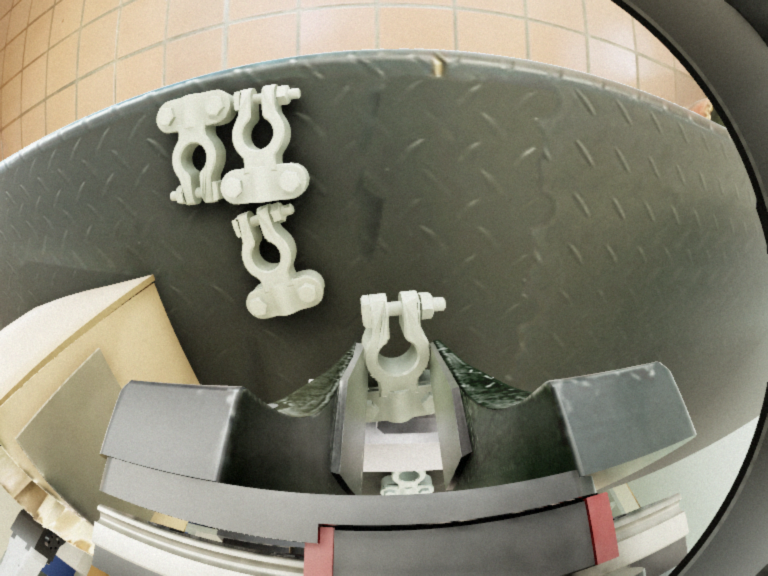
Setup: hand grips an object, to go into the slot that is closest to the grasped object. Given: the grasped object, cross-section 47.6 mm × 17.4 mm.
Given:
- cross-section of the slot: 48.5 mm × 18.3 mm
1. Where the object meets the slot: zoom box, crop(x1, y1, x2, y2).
crop(320, 210, 580, 470)
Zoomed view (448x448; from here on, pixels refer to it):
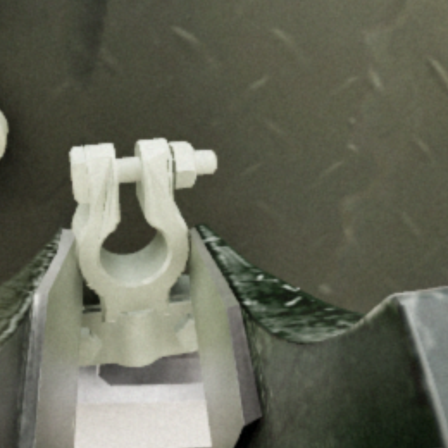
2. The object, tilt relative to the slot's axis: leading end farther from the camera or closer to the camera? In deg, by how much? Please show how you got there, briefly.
If it were straight, the object would be seen about 31° from end-on
It's seen about 48° from end-on
Its tail end leans 48 - 31 = 17° farther from the camera, so its leading end points closer to the camera
So: 17° closer
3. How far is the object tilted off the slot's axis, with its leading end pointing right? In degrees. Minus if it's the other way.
8
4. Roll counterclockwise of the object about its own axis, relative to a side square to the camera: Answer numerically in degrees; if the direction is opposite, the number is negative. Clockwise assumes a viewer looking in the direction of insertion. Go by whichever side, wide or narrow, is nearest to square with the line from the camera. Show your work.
Across its leading end, its midline runs from (65, 356) to (202, 338)
Square to the camera, that would run from (65, 350) to (204, 344)
So it's rolled about 7° counterclockwise
So: 7
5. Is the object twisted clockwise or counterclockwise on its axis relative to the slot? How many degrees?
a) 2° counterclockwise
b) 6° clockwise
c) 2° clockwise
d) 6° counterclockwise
d
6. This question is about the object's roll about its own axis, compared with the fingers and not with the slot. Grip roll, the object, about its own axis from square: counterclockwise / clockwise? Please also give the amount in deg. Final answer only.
7° counterclockwise
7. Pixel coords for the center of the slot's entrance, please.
(180, 356)
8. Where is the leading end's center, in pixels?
(134, 348)
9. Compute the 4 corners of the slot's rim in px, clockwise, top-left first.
(96, 331), (255, 327), (266, 378), (97, 385)
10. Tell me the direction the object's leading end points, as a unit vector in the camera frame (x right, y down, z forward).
[0.05, 0.94, 0.34]
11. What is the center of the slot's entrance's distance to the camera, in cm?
17.2 cm
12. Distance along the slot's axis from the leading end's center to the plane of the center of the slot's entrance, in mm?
4.7 mm
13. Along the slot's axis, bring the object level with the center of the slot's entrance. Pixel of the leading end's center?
(133, 356)
